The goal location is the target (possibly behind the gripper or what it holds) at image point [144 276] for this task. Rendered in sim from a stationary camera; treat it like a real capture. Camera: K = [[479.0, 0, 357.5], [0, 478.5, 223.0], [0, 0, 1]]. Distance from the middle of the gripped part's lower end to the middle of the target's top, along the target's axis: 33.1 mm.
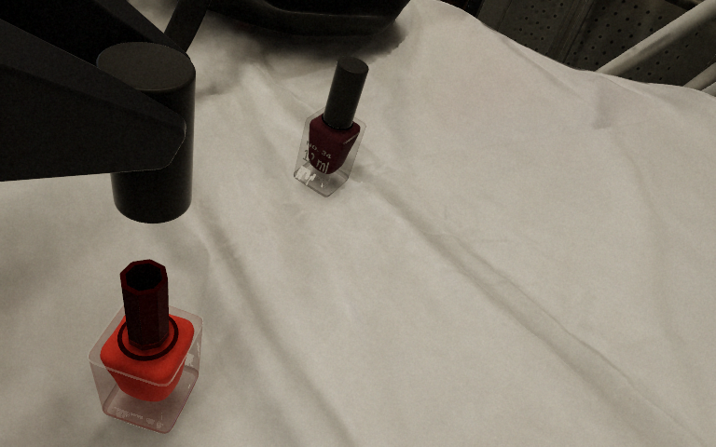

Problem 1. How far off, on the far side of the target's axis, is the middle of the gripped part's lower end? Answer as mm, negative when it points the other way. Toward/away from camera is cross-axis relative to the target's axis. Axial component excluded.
-2
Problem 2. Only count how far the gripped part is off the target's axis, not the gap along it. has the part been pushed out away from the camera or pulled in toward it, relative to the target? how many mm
pulled in toward the camera, 2 mm
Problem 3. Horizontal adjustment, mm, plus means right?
-3 mm
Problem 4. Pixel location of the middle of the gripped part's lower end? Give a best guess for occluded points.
(153, 197)
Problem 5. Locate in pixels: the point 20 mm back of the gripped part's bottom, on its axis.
(150, 128)
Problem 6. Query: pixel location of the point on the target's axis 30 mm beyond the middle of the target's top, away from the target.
(138, 201)
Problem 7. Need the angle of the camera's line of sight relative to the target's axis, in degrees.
36.6
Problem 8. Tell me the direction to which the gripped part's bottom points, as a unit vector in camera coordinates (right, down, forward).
[-0.26, 0.67, 0.70]
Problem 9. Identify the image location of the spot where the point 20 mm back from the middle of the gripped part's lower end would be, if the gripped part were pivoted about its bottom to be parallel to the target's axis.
(150, 128)
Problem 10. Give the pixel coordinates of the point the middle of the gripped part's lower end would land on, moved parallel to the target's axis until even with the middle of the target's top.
(157, 281)
